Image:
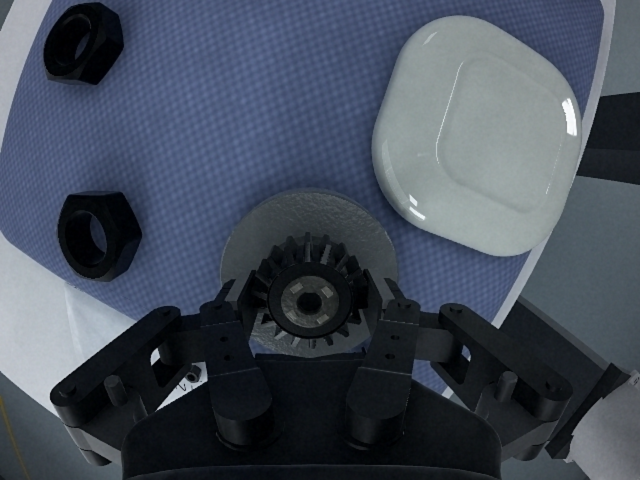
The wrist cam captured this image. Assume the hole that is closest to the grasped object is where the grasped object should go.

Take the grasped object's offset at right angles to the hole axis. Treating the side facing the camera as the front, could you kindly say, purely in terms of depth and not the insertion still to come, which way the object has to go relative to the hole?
Toward the back
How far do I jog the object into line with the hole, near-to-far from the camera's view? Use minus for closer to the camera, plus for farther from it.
+7.3 mm
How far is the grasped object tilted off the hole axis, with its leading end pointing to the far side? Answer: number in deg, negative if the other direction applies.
-1
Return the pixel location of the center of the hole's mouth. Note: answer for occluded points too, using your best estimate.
[309, 283]
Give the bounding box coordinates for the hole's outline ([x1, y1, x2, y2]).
[260, 235, 357, 326]
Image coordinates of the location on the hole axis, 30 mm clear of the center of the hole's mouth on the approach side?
[308, 307]
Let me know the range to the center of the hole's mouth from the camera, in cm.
17.7 cm
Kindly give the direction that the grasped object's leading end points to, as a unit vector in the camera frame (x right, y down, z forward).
[-0.03, -0.25, 0.97]
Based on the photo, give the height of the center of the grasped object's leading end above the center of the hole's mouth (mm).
18.1 mm
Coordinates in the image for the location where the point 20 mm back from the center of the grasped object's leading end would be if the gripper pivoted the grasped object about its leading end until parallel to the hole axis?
[309, 300]
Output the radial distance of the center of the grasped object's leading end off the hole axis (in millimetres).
7.3 mm
